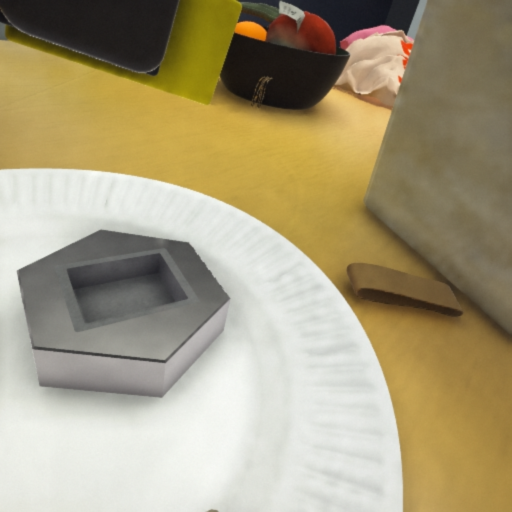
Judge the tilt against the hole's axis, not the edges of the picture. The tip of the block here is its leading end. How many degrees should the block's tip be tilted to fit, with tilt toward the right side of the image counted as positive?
12°
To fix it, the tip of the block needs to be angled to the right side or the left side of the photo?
It needs to be angled to the right side.
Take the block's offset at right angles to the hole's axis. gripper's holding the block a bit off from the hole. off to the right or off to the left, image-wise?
to the left
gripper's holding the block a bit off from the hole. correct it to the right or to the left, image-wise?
to the right
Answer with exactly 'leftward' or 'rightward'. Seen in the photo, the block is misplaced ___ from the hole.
leftward
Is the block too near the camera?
Yes
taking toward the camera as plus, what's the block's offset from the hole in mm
+27.5 mm
